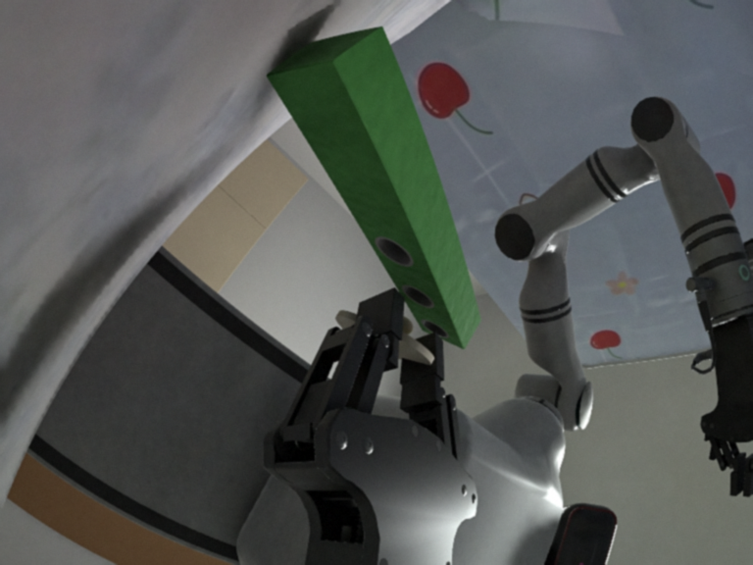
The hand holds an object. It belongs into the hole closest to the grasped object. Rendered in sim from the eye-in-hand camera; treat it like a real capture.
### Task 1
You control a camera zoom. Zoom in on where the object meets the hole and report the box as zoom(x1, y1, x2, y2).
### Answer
zoom(360, 270, 460, 370)
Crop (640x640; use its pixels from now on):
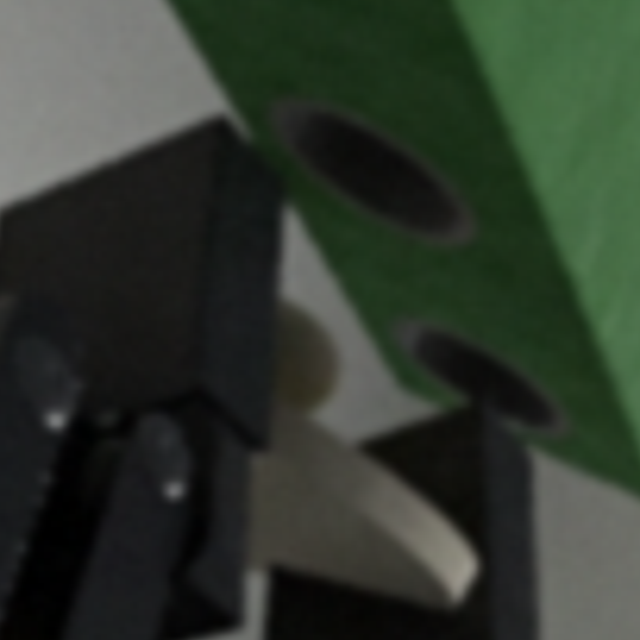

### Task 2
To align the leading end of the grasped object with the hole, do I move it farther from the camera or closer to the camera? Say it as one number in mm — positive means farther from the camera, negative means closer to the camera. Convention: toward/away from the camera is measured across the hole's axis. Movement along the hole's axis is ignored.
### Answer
+0.1

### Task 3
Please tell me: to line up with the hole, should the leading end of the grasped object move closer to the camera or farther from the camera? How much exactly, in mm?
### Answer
0.1 mm farther

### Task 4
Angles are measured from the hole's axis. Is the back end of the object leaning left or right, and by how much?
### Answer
Right, 4°
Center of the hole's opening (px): [371, 173]
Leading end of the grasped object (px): [281, 307]
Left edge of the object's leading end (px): [215, 269]
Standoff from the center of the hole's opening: 12.1 mm
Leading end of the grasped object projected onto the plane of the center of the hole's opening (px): [370, 171]
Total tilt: 6°
